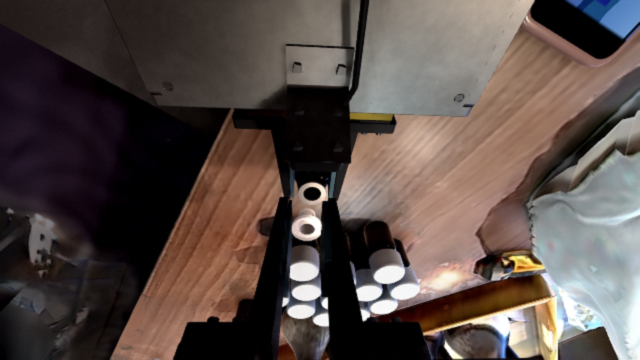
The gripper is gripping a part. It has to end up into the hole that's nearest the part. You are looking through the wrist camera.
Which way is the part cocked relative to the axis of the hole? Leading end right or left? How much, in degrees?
right, 0.4°
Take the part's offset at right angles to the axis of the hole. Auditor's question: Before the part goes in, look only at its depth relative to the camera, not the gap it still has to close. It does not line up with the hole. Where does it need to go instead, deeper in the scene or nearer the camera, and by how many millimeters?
Deeper in the scene, 2 mm
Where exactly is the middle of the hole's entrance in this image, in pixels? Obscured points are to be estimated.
x=312, y=193
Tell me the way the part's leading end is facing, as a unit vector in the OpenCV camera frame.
[-0.03, -0.53, 0.85]
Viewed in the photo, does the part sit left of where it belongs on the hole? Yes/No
Yes
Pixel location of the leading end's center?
x=307, y=214
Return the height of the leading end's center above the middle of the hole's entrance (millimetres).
22 mm
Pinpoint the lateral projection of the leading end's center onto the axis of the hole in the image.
x=312, y=217
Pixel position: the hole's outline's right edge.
x=320, y=193
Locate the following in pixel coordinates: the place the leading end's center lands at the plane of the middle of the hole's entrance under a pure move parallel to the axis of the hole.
x=307, y=190
